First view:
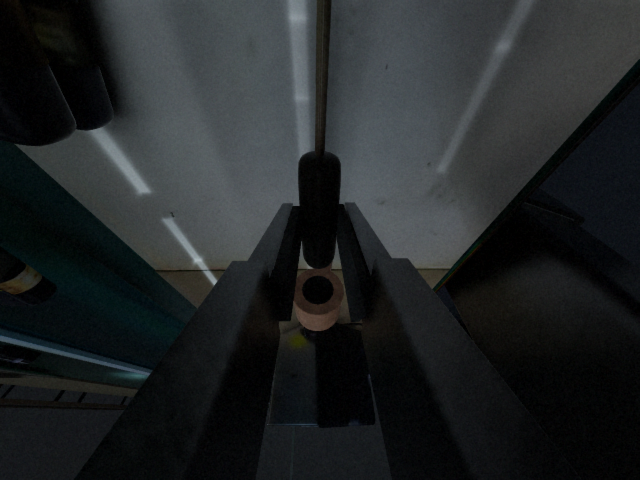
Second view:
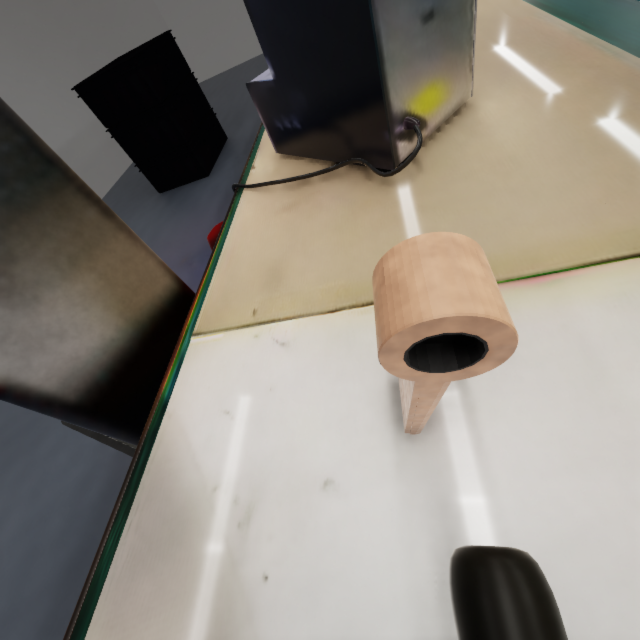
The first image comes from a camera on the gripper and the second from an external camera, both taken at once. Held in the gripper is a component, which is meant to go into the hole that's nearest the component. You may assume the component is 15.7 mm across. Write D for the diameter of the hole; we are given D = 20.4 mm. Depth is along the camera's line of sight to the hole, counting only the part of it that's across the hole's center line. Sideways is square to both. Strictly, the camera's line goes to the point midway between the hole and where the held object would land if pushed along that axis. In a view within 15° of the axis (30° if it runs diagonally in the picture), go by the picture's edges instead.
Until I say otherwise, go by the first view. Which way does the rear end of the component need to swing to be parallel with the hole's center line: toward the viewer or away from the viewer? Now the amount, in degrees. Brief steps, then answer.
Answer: Leading end at (318, 259)
50 mm back along its center line: (319, 167)
If it were straight, that would be at (319, 164)
The difference has a component of 2.1 px toward the viewer
At about 1.45 px/mm, that's 2.1 / 1.45 = 1.4 mm
Its rear end leans asin(1.4 / 50) = 2° that way, so its leading end points away from the viewer
Answer: 2 degrees away
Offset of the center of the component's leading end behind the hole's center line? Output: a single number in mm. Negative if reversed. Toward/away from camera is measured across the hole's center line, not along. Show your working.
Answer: The first view: leading end at (318, 259), hole at (317, 289)
The second view: leading end at (489, 547), hole at (444, 354)
Let g be the gap along the axis, d the offset away from the first view's camera, and s the offset to the right in the first view
s ≈ 0.4 mm
In the first view it looks 14.7 mm out along the axis: 0.48 g + 0.88 d = 14.7
In the second view it looks 34.8 mm out along the axis: 0.88 g + 0.48 d - 0.04 s = 34.8
Solving: g = 43.3 mm, d = -6.9 mm
Answer: -6.9
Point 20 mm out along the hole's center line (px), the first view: (317, 273)
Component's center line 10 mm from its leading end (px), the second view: (507, 625)
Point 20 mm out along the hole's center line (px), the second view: (460, 427)
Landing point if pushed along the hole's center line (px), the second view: (442, 342)
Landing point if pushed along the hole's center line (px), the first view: (318, 298)
